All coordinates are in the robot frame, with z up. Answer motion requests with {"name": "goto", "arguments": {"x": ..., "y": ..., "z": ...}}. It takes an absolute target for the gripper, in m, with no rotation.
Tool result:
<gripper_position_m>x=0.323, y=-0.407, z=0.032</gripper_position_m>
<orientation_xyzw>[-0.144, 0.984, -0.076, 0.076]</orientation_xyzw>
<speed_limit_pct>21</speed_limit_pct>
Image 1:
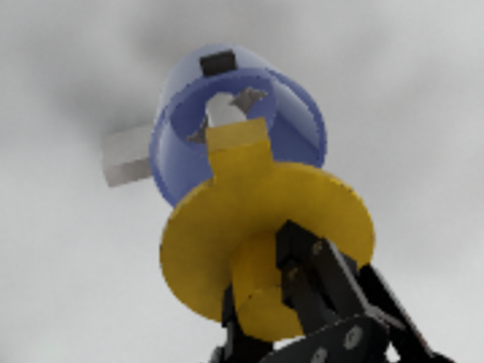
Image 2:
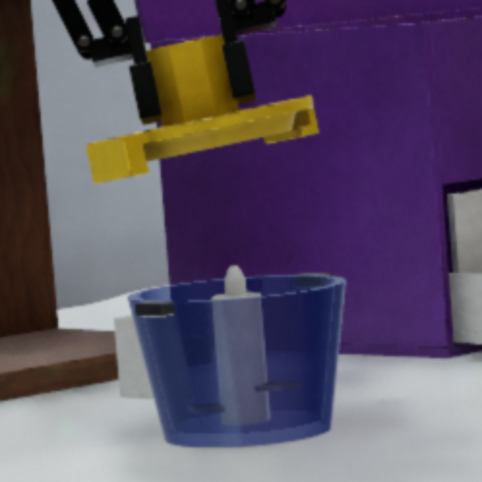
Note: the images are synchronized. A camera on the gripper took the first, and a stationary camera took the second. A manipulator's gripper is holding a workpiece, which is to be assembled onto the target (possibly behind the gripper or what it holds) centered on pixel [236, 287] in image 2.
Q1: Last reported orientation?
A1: [-0.144, 0.984, -0.076, 0.076]

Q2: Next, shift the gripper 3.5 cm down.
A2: {"name": "goto", "arguments": {"x": 0.323, "y": -0.407, "z": -0.003}}
